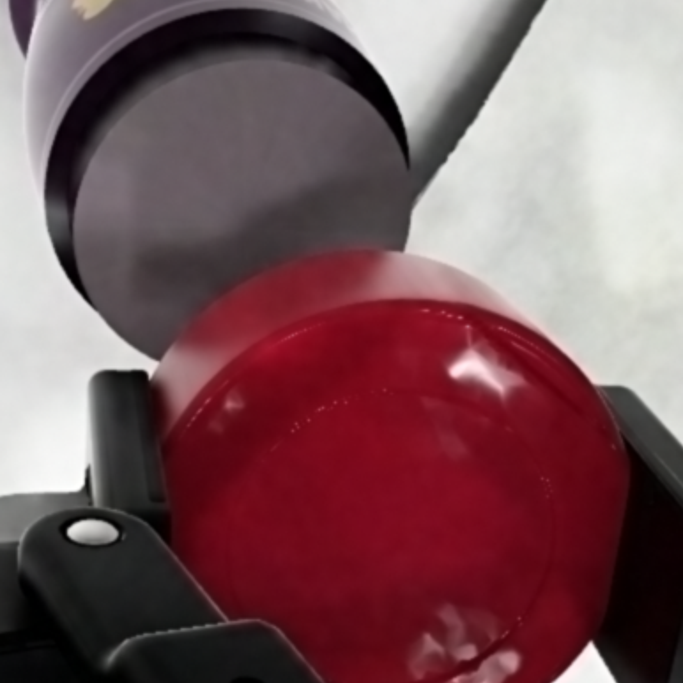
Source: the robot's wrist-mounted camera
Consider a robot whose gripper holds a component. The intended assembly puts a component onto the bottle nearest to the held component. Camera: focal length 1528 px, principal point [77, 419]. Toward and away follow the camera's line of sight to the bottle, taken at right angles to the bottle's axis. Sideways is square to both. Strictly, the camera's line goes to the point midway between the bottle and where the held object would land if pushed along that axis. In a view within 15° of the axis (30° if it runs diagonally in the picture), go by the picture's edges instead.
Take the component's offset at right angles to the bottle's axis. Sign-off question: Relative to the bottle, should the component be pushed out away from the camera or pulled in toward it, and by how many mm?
In toward the camera, 17.3 mm

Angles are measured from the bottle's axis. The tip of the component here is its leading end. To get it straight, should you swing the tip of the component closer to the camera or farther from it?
closer
